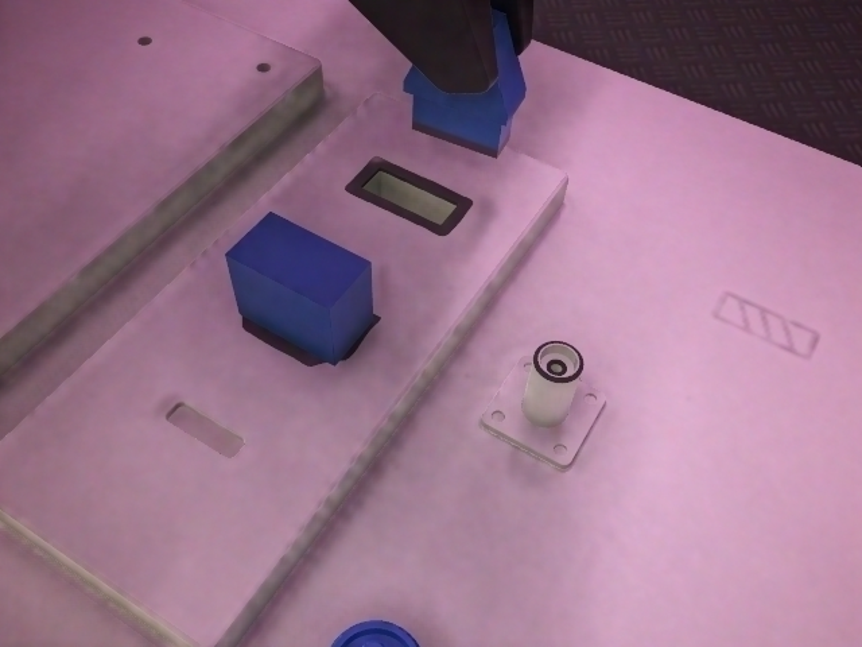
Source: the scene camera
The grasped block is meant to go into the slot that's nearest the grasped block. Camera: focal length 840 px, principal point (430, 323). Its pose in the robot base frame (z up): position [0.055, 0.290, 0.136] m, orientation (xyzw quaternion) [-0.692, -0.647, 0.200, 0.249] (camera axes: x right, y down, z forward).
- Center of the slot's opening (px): (409, 195)
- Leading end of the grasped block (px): (460, 134)
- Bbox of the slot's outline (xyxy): [359, 166, 459, 225]
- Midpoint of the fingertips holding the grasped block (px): (485, 69)
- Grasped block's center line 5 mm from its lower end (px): (462, 113)
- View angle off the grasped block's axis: 50 degrees
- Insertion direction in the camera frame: [-0.05, 0.60, 0.80]
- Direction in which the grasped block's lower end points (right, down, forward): [-0.04, 0.60, 0.80]
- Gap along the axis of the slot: 11.5 mm
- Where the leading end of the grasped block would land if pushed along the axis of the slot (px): (456, 177)
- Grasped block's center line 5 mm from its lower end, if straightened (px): (462, 113)
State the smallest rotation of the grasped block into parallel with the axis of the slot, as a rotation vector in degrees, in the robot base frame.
[0, 0, 0]
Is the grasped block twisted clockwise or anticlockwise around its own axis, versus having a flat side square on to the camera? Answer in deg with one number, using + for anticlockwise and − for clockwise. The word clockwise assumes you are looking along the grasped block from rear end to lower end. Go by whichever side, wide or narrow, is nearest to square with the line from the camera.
-21
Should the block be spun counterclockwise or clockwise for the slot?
Clockwise
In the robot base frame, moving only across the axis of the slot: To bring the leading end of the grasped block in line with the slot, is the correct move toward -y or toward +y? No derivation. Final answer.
-y
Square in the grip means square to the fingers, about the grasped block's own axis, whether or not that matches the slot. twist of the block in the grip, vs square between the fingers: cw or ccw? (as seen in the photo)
ccw
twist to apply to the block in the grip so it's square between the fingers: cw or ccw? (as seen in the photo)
cw
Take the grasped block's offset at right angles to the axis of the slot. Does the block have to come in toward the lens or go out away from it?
in
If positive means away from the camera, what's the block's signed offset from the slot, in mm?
+6.2 mm
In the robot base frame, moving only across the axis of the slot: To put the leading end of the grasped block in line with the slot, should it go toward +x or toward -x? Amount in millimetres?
5.0 mm +x
